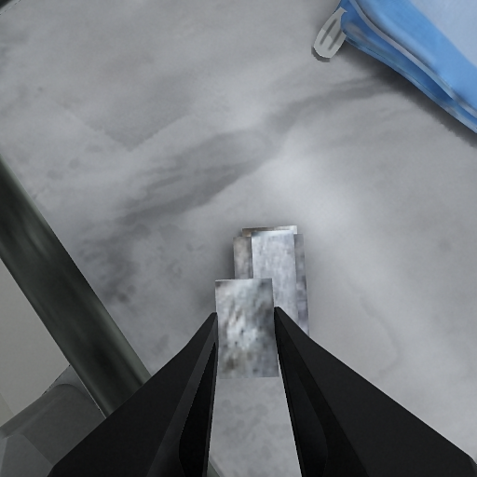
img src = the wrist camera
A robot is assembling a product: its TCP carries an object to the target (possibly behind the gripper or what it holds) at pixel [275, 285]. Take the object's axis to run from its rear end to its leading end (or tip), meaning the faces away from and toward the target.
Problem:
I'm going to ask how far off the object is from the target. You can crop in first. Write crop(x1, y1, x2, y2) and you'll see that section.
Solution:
crop(130, 160, 390, 420)
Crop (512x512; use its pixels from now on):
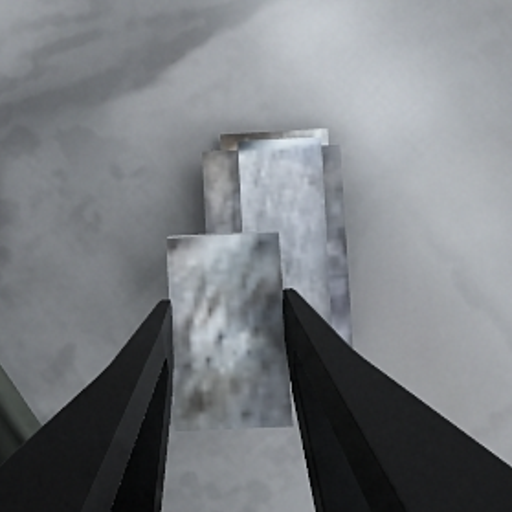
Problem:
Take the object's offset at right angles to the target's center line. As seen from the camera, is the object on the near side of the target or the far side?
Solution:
far
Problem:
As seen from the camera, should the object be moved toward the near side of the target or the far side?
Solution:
near
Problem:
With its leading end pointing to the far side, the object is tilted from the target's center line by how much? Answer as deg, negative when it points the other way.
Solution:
3
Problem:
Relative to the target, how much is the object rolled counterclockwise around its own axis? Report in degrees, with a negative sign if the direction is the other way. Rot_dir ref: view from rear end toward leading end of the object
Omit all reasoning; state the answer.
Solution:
1
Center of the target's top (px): (285, 247)
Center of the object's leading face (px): (227, 323)
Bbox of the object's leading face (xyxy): [168, 230, 290, 421]
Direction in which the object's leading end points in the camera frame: [0.03, 0.09, 1.00]
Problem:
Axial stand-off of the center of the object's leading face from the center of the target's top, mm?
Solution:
Can't tell exactly when looking along the axis: about 10 to 25 mm. A look from the side would settle it.
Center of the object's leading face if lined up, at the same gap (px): (295, 260)
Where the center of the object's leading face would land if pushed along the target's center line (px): (227, 302)
